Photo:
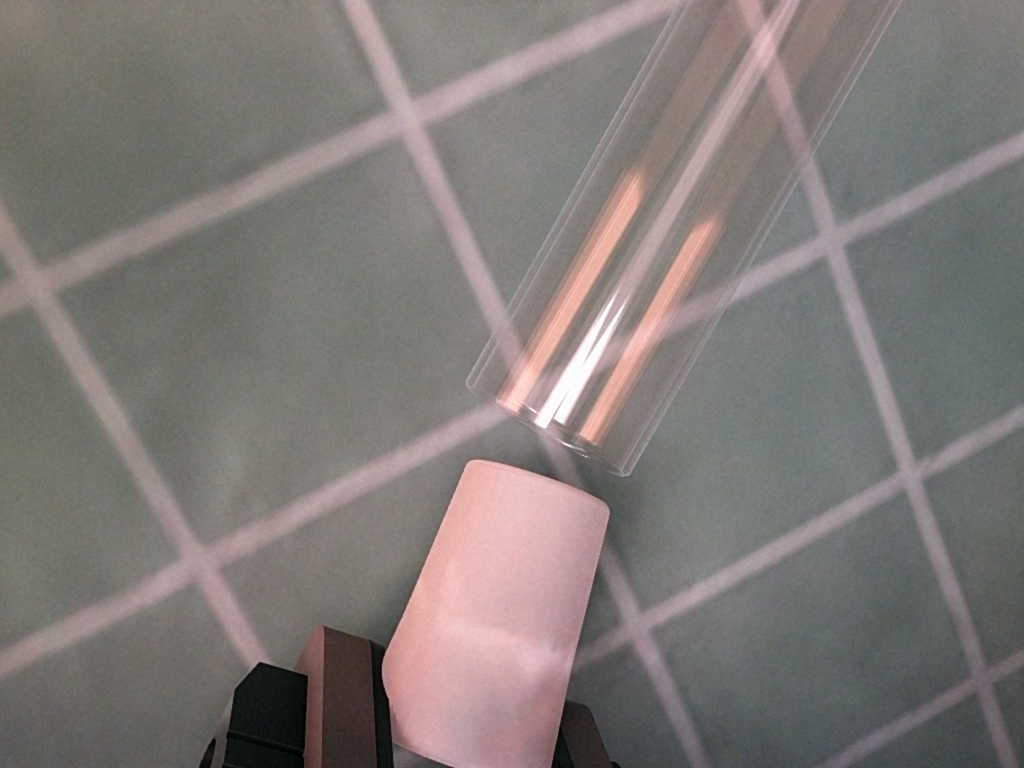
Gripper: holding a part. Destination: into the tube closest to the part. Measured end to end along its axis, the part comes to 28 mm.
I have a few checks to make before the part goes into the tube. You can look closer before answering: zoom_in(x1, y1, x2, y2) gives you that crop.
zoom_in(200, 148, 820, 768)
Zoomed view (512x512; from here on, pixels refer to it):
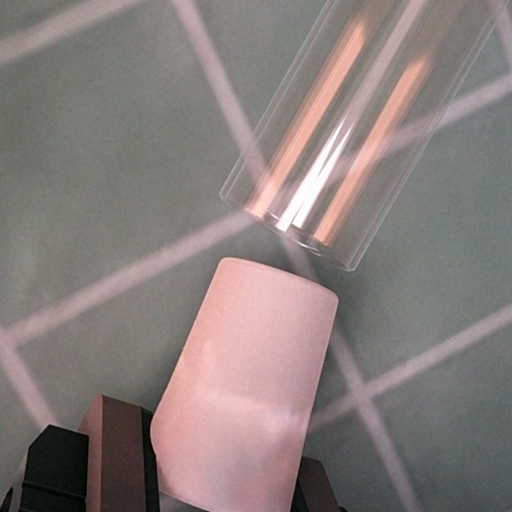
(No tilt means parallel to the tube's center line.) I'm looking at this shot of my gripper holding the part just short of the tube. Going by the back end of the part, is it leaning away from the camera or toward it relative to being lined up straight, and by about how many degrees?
Toward the camera, 14°
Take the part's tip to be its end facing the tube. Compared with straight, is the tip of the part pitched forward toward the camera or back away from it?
The tip is pitched back away from the camera.
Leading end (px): (280, 276)
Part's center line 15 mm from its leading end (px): (242, 391)
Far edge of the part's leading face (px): (279, 283)
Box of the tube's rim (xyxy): [224, 197, 347, 268]
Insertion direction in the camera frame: [0.49, -0.87, -0.06]
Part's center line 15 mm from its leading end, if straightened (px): (223, 377)
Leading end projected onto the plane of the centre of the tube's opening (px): (300, 241)
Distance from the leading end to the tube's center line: 2.2 mm
